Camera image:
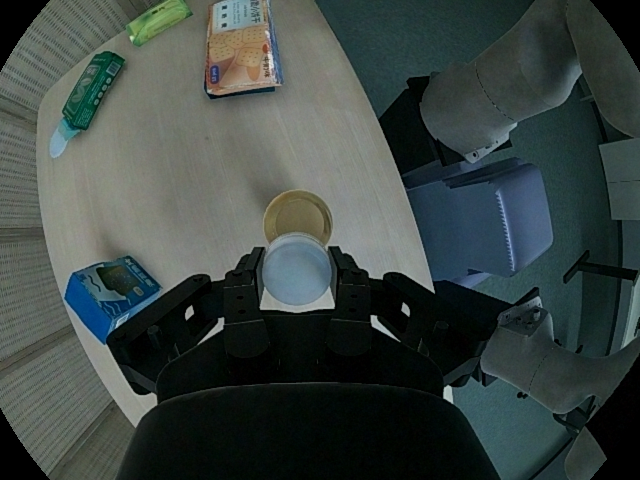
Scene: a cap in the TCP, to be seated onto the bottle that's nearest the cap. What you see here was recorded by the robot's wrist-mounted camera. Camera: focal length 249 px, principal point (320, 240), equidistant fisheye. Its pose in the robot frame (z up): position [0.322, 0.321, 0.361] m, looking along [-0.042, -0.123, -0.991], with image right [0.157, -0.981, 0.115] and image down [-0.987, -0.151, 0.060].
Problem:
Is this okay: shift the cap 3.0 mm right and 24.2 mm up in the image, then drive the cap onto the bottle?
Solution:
Not yet. Swing the cap's back end 14° up in the image, pivoting on its leading end. Then make that move, and slide it straight on.
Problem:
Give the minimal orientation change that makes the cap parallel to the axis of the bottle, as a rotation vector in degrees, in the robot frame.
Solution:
[-1, 14, 0]
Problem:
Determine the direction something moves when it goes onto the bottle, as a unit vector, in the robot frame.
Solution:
[0.00, 0.00, -1.00]
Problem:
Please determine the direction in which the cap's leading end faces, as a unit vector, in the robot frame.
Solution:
[0.24, 0.02, -0.97]
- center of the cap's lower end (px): (296, 263)
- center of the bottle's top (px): (299, 224)
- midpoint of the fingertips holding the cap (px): (296, 264)
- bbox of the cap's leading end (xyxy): [264, 231, 328, 291]
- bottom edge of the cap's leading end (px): (296, 291)
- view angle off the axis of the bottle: 2°
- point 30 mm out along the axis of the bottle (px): (301, 224)
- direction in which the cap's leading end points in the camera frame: [-0.10, -0.30, 0.95]
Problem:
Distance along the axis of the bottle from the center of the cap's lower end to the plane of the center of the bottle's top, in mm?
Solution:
Hard to tell when looking along the axis: about 11 to 30 mm. A side view would help.
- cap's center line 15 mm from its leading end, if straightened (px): (297, 267)
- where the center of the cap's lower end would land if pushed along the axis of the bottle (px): (295, 258)
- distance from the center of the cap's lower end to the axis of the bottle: 24.4 mm
